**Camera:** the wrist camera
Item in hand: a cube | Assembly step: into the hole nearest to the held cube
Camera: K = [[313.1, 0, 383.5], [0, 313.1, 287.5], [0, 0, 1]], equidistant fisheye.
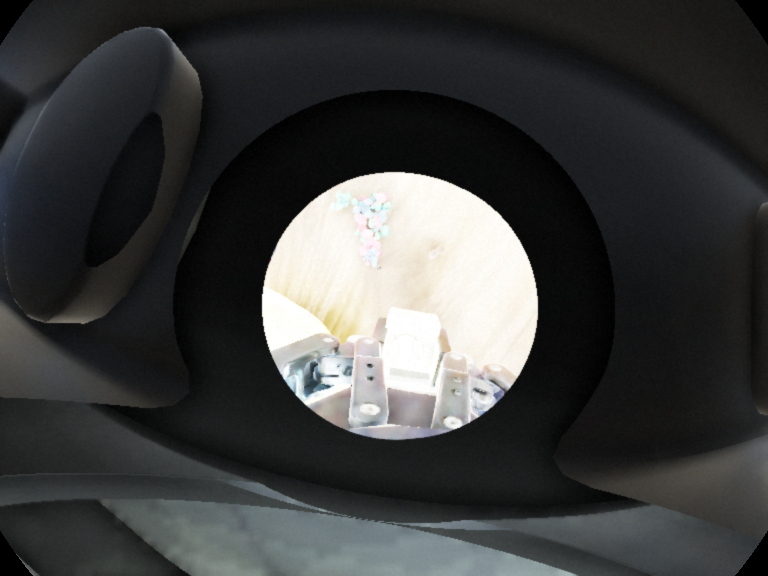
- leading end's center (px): [405, 361]
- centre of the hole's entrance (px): [411, 369]
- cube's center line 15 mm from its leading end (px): [409, 338]
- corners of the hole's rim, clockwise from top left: [390, 356], [437, 362], [436, 383], [382, 376]
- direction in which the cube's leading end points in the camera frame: [-0.16, 0.98, 0.12]
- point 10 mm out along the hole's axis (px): [413, 355]
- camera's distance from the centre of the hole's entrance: 20.4 cm
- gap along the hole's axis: 7.8 mm
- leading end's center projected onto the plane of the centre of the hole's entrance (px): [404, 372]
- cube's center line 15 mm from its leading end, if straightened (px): [407, 338]
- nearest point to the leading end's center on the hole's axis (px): [413, 358]
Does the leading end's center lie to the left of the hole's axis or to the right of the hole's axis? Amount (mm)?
4.7 mm left
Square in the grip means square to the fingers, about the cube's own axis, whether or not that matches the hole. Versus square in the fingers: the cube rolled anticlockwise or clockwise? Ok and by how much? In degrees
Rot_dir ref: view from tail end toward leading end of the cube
1 deg clockwise
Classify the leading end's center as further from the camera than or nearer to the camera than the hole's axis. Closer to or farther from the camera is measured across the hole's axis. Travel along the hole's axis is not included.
nearer
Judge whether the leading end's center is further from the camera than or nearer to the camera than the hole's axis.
nearer
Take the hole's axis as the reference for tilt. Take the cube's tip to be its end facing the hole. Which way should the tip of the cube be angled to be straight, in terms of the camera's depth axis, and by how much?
Away from the camera, 4°
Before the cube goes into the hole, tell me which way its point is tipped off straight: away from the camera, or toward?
Toward
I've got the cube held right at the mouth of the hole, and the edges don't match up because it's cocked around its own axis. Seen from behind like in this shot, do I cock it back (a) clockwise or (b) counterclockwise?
a
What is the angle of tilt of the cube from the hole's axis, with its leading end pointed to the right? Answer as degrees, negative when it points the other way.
-5
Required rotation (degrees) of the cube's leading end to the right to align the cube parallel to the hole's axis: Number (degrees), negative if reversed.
5
